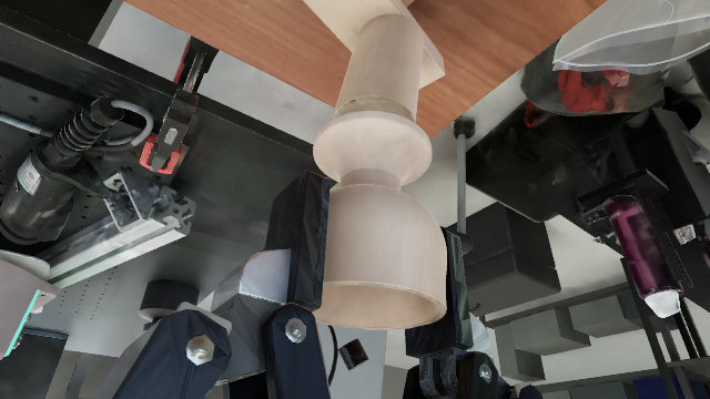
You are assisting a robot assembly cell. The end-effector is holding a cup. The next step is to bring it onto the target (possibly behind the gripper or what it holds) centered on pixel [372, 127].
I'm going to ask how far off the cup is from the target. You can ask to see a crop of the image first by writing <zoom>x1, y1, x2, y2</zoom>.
<zoom>200, 59, 540, 399</zoom>
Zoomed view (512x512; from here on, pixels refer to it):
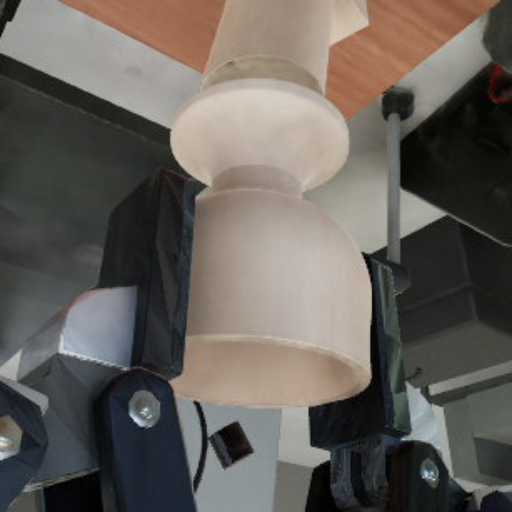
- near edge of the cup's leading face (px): (259, 74)
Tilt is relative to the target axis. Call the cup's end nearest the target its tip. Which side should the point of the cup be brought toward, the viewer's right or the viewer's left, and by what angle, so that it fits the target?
The viewer's left, 2°
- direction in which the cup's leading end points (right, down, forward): [0.06, -0.86, 0.50]
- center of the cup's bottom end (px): (259, 135)
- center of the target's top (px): (260, 103)
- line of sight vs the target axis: 47°
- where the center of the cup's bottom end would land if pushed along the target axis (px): (260, 97)
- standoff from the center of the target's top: 12 mm
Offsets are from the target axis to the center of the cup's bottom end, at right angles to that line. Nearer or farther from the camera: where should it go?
farther
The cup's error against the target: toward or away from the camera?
Toward
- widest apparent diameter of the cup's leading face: 176 px
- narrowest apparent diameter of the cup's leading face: 107 px
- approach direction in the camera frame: [0.03, -0.83, 0.55]
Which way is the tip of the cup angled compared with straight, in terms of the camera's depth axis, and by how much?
Toward the camera, 3°
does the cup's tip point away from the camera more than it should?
no
